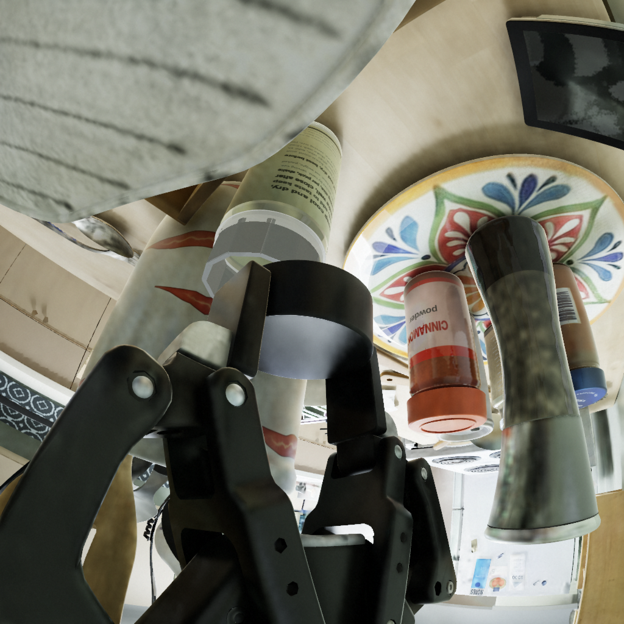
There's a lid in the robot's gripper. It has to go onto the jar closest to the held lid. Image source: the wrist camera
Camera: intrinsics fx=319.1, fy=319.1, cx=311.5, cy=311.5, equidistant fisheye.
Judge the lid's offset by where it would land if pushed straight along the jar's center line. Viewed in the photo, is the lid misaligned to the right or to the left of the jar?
Right

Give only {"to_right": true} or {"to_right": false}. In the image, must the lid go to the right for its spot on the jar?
{"to_right": false}

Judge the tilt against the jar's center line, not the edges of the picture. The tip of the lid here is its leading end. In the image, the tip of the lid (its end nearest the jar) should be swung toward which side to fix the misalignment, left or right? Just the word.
right

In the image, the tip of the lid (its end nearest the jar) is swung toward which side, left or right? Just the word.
left
